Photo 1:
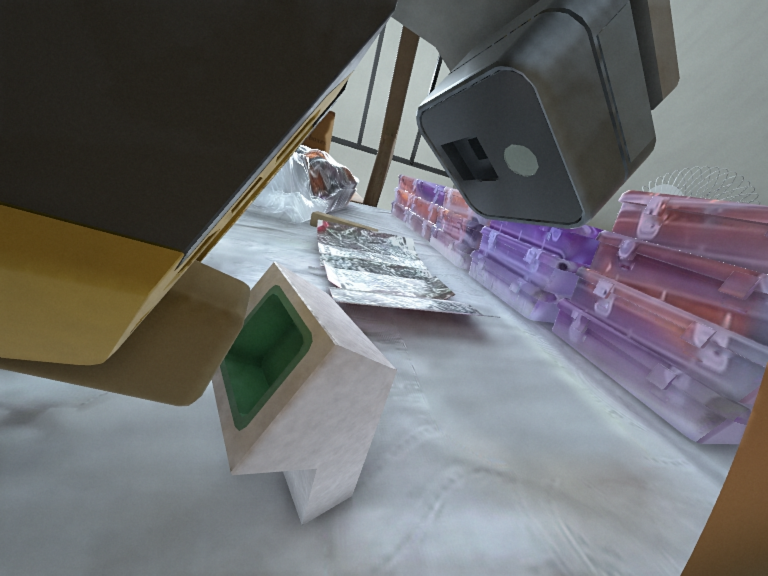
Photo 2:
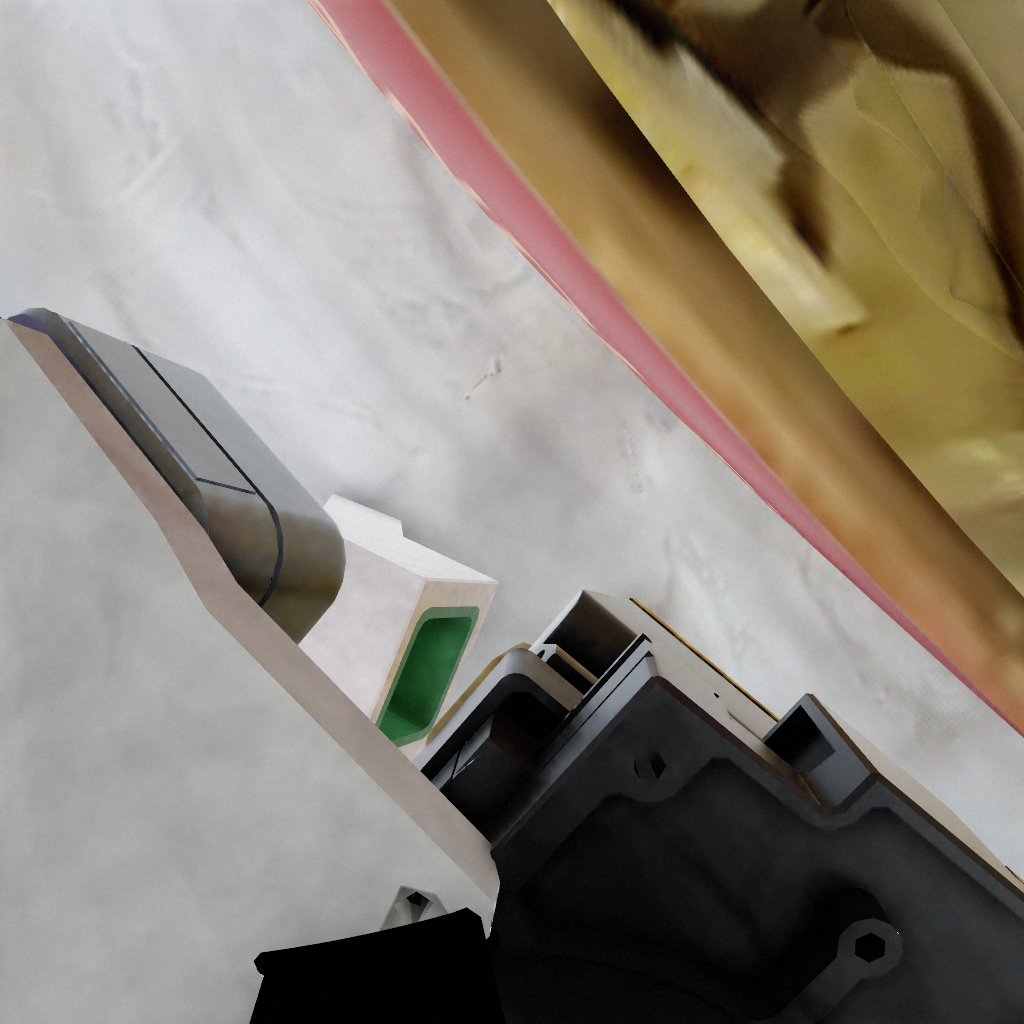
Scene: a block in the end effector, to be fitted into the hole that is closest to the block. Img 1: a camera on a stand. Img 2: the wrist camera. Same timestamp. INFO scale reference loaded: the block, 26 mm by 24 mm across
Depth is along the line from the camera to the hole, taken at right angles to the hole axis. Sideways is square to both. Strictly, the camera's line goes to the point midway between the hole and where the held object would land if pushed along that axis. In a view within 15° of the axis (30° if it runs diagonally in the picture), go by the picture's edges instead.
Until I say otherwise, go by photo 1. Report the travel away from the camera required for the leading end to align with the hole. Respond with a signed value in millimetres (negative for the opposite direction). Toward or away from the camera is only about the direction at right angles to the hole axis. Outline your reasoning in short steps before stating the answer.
Photo 1: leading end at (228, 339), hole at (259, 348)
Photo 2: leading end at (473, 687), hole at (426, 677)
Let g be the gap along the axis, d the offset away from photo 1's camera, and s the offset downward in photo 1
s ≈ 0.3 mm
In photo 1 it looks 7.6 mm out along the axis: 0.85 g + 0.53 d = 7.6
In photo 2 it looks -2.8 mm across the axis (down is positive): 0.7 d - 0.71 s = -2.8
Solving: g = 11.2 mm, d = -3.7 mm
Answer: 3.7
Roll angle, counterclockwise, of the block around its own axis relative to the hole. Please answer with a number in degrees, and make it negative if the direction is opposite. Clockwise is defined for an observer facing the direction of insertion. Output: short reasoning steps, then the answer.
Across its leading end, its midline runs from (206, 376) to (251, 301)
Matched to the hole, that would run from (206, 376) to (251, 301)
So it's rolled about 0°
Answer: 0
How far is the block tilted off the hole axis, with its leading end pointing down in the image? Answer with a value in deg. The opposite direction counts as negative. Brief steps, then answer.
Leading end at (228, 339)
10 mm back along its center line: (184, 324)
If it were straight, that would be at (186, 326)
The difference has a component of 1.2 px up in the image
At about 4.72 px/mm, that's 1.2 / 4.72 = 0.3 mm
Its tail end leans asin(0.3 / 10) = 2° that way, so its leading end points down in the image
Answer: 2
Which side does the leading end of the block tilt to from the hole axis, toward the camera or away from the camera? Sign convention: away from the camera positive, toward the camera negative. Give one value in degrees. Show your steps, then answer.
If it were straight, the block would be seen about 63° from end-on
It's seen about 84° from end-on
Its tail end leans 84 - 63 = 21° away from the camera, so its leading end points toward the camera
Answer: -21
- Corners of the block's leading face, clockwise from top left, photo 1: (254, 285), (247, 323), (194, 411), (215, 351)
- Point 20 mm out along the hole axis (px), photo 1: (187, 325)
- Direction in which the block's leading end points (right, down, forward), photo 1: [0.76, 0.44, 0.47]
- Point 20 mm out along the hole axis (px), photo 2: (505, 720)
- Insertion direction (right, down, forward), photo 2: [-0.86, -0.37, 0.36]
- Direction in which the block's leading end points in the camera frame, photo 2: [-0.73, -0.66, 0.19]
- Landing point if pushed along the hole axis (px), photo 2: (429, 663)
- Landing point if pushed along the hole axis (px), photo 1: (266, 351)
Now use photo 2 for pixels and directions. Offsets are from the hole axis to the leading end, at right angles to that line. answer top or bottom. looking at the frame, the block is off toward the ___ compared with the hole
top
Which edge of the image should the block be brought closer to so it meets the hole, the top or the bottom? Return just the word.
bottom
